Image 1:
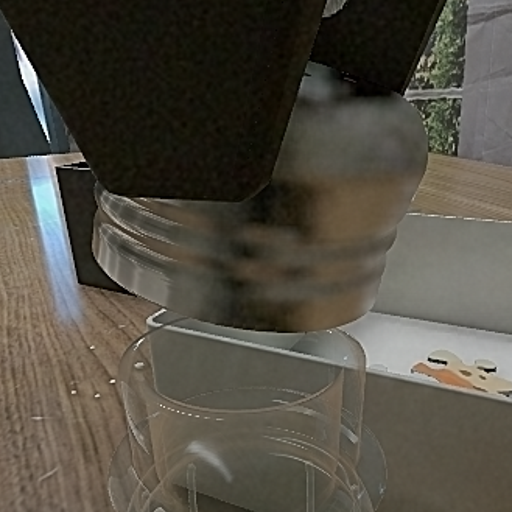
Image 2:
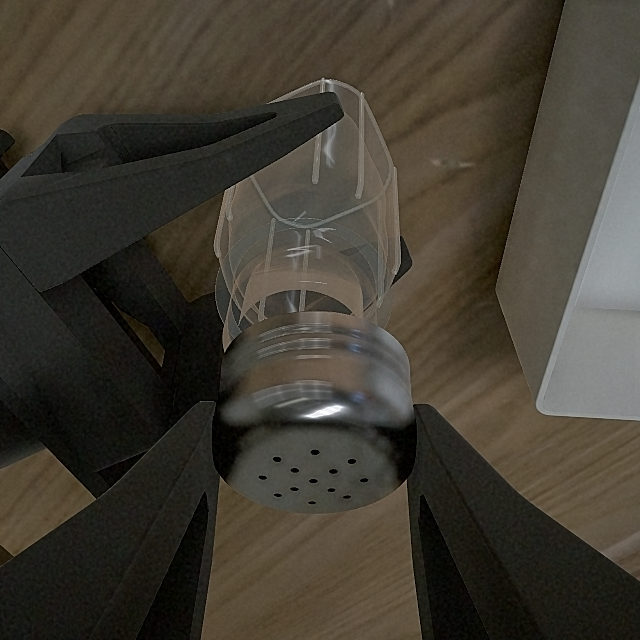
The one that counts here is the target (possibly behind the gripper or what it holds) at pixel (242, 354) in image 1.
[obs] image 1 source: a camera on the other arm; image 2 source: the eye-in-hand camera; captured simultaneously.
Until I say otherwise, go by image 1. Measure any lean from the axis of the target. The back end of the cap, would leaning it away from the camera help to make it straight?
Yes
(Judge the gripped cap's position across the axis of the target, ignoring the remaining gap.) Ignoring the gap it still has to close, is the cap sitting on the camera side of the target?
No
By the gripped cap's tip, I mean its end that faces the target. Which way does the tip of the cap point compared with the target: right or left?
Left
